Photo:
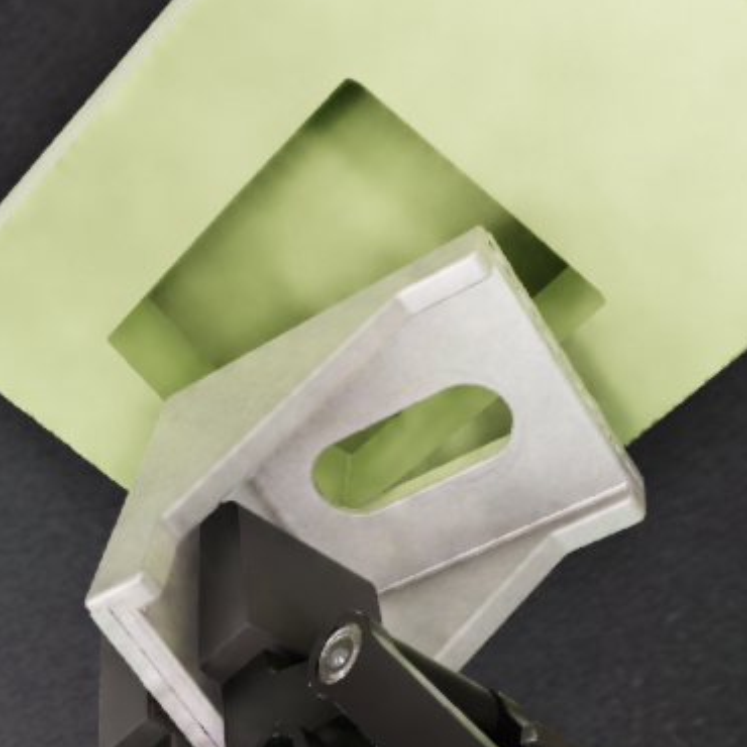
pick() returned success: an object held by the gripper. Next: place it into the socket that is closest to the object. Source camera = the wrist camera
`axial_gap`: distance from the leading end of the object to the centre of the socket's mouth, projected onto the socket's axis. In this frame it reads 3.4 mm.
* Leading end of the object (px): (397, 430)
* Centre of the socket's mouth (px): (340, 325)
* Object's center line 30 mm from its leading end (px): (379, 591)
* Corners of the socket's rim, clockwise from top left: (349, 73), (610, 299), (332, 540), (89, 350)
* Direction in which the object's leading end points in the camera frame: [0.17, -0.47, 0.87]
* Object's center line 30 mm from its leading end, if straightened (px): (383, 597)
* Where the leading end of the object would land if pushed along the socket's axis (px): (398, 414)
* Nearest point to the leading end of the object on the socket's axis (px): (338, 340)
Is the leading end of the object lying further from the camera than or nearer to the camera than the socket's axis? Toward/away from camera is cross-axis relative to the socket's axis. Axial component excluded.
Further
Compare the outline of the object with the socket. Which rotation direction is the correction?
Counterclockwise
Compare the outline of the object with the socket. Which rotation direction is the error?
Clockwise
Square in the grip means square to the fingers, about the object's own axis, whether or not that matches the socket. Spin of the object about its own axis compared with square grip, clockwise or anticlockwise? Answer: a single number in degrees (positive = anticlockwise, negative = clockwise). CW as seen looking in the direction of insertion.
-16.1
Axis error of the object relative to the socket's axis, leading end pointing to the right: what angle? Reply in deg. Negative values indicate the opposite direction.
0.9
